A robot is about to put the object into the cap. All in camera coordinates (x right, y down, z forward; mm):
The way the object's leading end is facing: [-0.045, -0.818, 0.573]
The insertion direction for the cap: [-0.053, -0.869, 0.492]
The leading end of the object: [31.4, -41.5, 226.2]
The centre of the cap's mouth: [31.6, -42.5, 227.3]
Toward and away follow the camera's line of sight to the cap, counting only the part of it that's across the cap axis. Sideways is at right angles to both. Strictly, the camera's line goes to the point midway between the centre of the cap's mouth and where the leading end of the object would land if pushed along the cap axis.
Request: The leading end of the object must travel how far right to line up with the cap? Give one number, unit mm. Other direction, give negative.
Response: 0.1
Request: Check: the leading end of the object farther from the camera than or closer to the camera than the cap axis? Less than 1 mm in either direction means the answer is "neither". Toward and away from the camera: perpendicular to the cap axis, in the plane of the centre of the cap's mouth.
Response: neither
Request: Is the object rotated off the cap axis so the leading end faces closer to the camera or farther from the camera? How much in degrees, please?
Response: 5 deg farther
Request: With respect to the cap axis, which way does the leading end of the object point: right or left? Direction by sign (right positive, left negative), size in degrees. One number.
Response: -1
